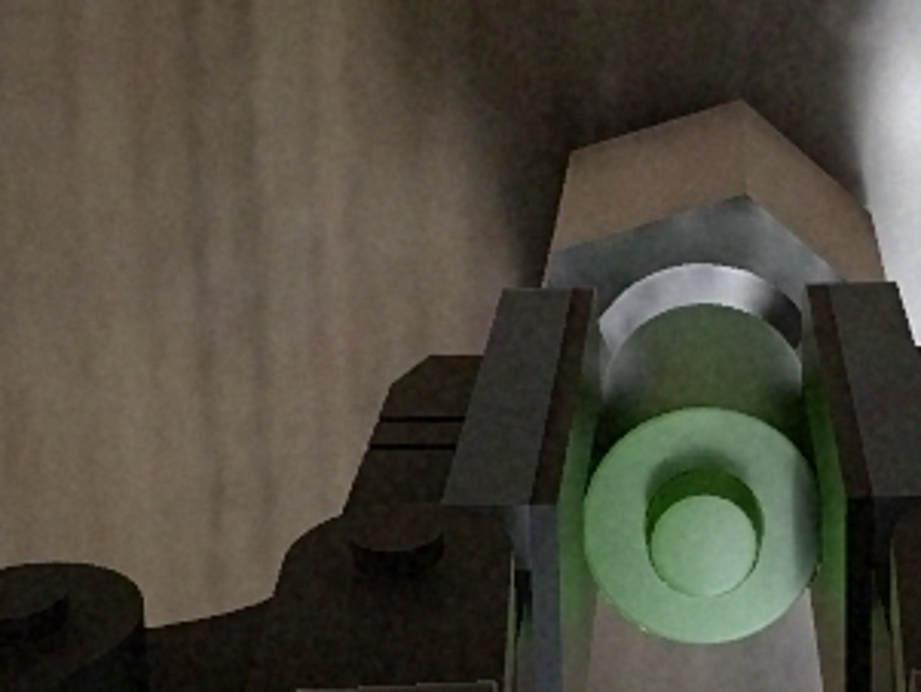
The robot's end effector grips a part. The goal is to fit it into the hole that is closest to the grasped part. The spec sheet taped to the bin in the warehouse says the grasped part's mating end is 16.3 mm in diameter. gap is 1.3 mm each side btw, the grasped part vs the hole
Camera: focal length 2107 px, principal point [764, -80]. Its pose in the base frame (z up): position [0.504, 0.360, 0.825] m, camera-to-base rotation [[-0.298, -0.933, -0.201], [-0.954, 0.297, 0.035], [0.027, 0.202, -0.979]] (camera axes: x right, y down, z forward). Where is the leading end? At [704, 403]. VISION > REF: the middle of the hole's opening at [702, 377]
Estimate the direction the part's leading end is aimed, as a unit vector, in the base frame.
[-0.10, 0.03, -0.99]
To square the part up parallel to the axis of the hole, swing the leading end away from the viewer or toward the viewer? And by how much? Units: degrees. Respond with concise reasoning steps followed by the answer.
Leading end at [704, 403]
20 mm back along its center line: [704, 500]
If it were straight, that would be at [704, 529]
The difference has a component of 28.0 px toward the viewer
At about 13.58 px/mm, that's 28.0 / 13.58 = 2.1 mm
Its tail end leans asin(2.1 / 20) = 6° that way, so its leading end points away from the viewer
Final answer: toward, 6 degrees
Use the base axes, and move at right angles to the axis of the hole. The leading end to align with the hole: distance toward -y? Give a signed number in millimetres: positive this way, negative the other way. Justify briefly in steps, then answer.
Move to the right ≈ -0.2 mm, along [-0.31, -0.95, 0.00]
Move away from the viewer ≈ -0.4 mm, along [-0.95, 0.31, 0.00]
y: -0.2 × -0.95 + -0.4 × 0.31 = 0.1 mm
Final answer: -0.1
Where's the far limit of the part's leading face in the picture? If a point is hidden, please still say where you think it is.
[704, 504]
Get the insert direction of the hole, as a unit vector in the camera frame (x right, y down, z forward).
[-0.03, -0.20, 0.98]
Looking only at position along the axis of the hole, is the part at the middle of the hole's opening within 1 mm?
no
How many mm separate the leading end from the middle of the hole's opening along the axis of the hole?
3.9 mm
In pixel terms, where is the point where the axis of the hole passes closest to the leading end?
[702, 398]
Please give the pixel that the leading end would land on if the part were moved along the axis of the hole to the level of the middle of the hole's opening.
[704, 382]
